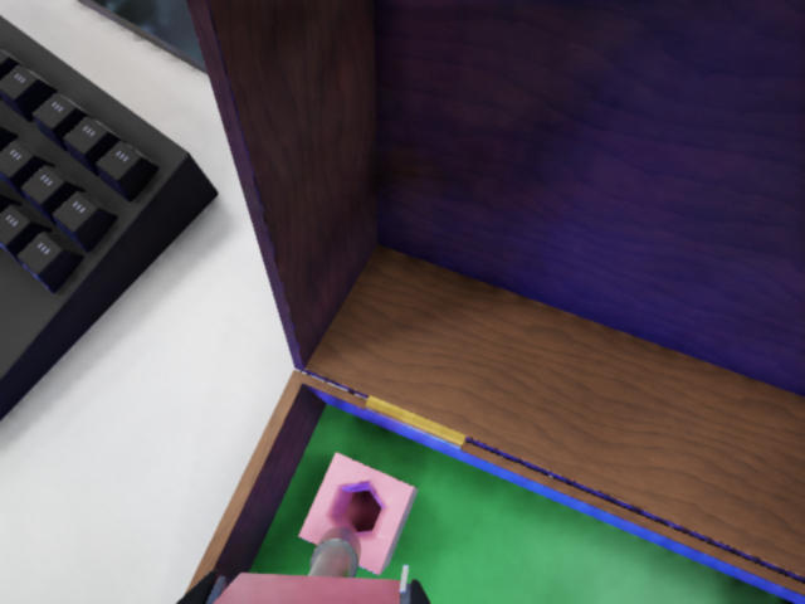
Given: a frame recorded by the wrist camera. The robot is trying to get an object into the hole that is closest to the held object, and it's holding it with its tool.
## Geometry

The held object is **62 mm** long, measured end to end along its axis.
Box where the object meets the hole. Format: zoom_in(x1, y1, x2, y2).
zoom_in(270, 384, 490, 604)
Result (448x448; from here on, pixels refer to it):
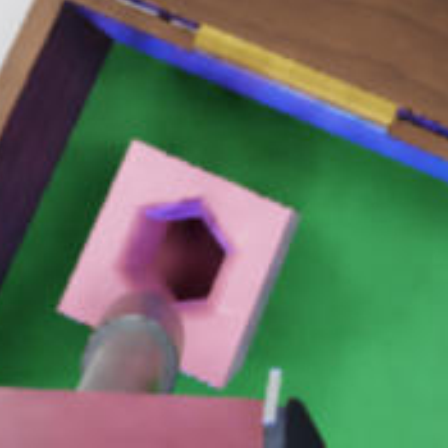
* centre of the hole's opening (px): (175, 260)
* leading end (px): (140, 337)
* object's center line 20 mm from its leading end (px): (124, 381)
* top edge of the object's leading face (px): (141, 290)
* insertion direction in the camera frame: [0.08, 0.33, 0.94]
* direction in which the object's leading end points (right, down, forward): [-0.02, 0.18, 0.98]
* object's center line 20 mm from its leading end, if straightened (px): (107, 350)
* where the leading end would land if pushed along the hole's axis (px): (161, 328)
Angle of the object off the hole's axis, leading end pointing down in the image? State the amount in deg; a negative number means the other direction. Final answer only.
-9
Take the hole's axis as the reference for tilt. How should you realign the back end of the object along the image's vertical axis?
Tilt it up
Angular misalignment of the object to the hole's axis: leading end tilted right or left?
left
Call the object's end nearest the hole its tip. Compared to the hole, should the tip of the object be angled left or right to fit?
Right.
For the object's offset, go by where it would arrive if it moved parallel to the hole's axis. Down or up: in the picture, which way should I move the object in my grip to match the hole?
up
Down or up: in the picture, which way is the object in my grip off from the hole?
down
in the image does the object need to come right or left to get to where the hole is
right
